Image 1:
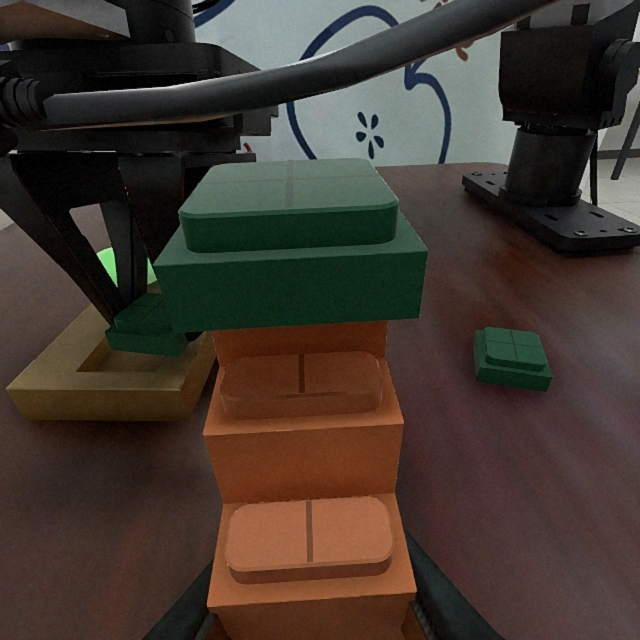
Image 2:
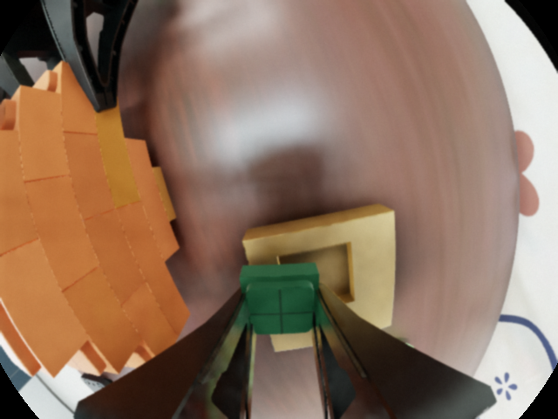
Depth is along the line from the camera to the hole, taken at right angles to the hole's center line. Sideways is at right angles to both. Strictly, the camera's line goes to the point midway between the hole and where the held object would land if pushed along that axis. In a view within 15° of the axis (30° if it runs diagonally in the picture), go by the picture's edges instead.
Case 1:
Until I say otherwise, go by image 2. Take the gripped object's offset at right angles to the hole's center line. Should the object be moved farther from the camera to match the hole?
Yes
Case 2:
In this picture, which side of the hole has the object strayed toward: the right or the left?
It has strayed toward the left.
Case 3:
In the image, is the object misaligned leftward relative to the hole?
Yes
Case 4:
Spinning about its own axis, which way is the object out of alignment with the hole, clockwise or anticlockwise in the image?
It's out clockwise.
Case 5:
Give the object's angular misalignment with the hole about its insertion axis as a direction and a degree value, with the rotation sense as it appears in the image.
clockwise 8.4 deg
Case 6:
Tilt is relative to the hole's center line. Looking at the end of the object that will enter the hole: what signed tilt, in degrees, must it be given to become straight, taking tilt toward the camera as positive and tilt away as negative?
-3.5°
